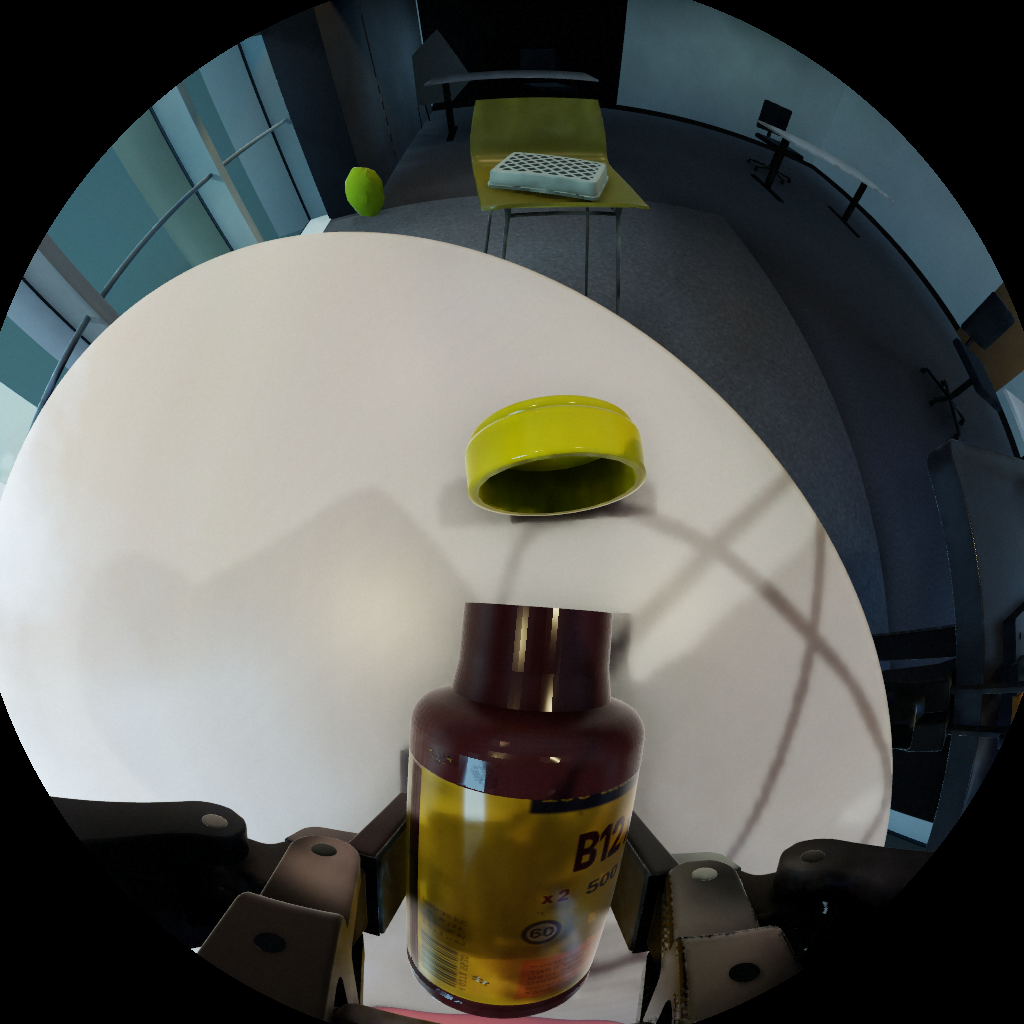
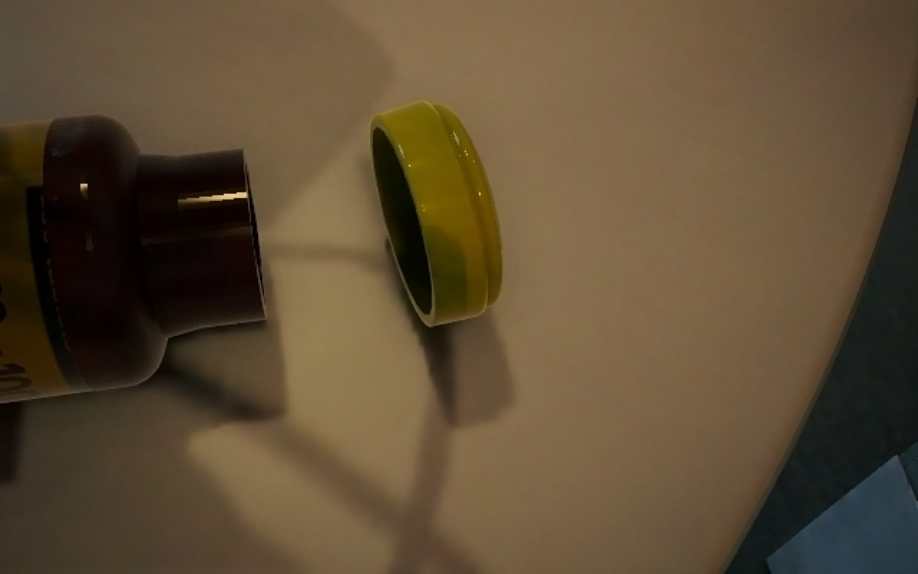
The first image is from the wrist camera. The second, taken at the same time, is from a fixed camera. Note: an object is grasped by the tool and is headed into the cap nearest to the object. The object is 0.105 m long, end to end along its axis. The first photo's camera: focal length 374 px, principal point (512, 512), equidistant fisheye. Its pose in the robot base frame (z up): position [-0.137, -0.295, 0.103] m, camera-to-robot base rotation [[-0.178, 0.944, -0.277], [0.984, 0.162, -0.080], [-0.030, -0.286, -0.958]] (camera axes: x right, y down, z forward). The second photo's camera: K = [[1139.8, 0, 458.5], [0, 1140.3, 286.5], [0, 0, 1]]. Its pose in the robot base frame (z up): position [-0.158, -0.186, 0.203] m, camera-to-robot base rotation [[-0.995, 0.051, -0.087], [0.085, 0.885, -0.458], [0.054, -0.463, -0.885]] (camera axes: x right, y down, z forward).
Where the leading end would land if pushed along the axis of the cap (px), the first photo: (528, 495)
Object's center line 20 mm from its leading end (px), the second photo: (142, 247)
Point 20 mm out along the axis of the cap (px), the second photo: (294, 251)
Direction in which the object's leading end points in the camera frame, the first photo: [0.09, -0.95, 0.29]

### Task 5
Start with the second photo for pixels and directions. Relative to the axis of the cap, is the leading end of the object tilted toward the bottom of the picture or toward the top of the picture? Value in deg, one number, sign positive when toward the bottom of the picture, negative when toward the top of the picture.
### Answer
8.1

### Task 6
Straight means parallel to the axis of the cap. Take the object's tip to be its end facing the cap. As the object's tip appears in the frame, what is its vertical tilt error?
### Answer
Tip tilted down

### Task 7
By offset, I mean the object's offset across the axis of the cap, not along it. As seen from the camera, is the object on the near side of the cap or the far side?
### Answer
far

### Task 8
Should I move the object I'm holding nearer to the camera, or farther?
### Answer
I should move it nearer.

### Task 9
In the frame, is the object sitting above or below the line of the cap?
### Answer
Above
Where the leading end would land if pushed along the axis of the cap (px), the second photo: (390, 198)

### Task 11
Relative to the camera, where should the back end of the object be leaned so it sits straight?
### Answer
Toward the camera

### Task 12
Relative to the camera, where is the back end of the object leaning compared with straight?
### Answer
Away from the camera
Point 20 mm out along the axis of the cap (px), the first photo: (567, 580)
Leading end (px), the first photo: (538, 610)
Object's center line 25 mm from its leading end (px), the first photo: (528, 724)
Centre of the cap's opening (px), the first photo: (558, 490)
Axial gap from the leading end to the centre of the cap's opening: 25.6 mm
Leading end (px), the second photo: (255, 233)
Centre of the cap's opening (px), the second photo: (400, 222)

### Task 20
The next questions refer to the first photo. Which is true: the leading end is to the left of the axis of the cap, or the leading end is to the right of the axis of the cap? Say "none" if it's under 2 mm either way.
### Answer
Left

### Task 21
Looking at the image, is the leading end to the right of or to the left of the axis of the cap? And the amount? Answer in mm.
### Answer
6.7 mm left
